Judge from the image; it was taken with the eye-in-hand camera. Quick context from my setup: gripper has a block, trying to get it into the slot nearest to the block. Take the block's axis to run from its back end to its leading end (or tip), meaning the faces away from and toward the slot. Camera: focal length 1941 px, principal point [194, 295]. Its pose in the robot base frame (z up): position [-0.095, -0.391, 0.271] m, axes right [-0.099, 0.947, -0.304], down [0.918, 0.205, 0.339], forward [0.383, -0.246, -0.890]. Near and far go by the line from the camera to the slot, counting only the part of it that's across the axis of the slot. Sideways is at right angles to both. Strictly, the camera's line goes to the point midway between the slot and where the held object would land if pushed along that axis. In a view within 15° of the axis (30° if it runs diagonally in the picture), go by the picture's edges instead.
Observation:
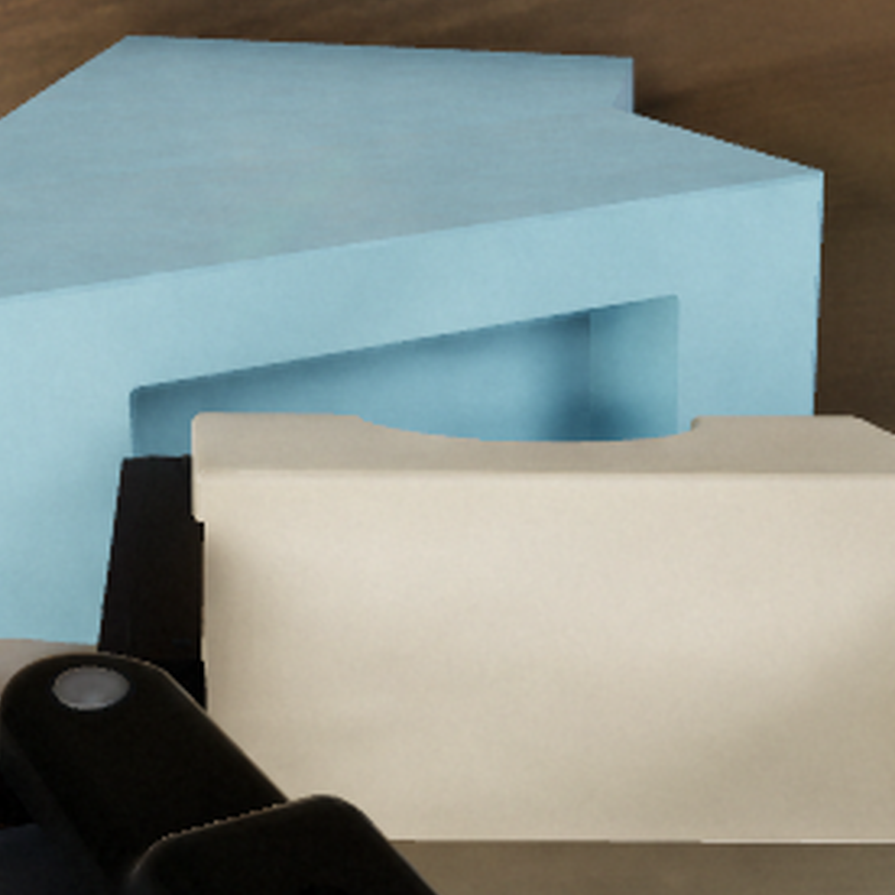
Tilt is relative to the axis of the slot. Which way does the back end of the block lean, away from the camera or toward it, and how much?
Toward the camera, 22 degrees.

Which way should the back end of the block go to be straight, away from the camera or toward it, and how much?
Away from the camera, 22 degrees.

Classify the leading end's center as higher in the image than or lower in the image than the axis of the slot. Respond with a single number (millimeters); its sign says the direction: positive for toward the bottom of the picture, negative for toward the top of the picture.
1.4

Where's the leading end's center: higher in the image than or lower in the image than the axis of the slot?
Lower

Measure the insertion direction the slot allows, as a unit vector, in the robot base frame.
[0.15, -0.61, -0.78]

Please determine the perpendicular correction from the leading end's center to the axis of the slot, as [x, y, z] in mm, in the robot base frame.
[-0.7, 1.0, -0.9]

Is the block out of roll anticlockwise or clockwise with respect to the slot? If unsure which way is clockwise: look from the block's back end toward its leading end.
Clockwise

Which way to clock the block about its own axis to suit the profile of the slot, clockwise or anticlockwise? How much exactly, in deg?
Anticlockwise, 5°

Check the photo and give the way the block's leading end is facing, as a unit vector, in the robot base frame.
[0.29, -0.27, -0.92]

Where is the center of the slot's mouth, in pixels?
[420, 477]

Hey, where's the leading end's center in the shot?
[522, 570]

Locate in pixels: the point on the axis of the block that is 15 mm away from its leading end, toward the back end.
[553, 612]

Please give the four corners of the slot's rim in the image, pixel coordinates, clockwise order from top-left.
[128, 388], [679, 293], [674, 554], [146, 672]

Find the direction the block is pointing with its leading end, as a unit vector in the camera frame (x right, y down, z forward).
[-0.01, -0.10, 1.00]

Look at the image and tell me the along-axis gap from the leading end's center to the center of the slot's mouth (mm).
23.1 mm

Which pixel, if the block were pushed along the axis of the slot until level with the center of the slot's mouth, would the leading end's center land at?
[408, 484]

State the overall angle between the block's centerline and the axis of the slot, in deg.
23°
